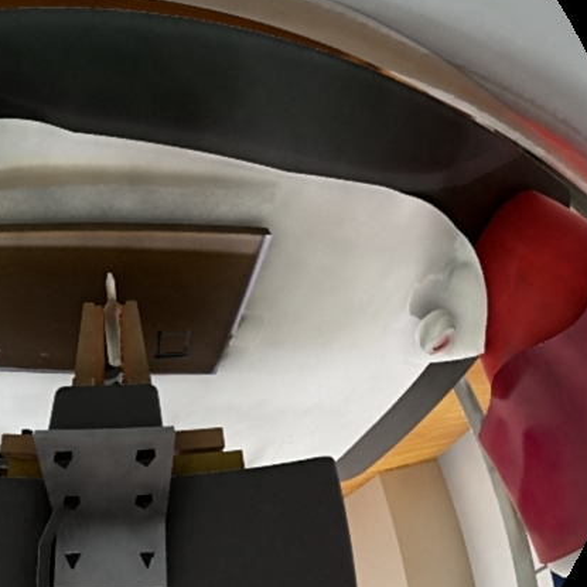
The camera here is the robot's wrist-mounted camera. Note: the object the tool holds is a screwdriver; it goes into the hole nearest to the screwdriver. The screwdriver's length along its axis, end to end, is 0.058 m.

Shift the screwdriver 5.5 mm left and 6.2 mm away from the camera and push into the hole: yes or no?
No. Swing the screwdriver's rear end 5° away from the camera, pivoting on its leading end. Then make that move, and push it straight in.
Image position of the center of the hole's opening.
x=106, y=367
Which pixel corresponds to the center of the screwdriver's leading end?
x=117, y=362
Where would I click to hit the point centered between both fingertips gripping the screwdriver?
x=110, y=313
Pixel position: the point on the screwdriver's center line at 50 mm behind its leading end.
x=110, y=287
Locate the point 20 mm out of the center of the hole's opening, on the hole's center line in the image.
x=103, y=341
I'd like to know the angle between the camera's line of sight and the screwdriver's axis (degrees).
34°
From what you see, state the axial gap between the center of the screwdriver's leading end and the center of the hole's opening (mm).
11.2 mm
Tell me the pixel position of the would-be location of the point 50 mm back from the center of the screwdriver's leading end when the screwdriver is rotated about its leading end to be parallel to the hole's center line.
x=111, y=280
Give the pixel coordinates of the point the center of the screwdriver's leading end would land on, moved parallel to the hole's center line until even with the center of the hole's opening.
x=118, y=376
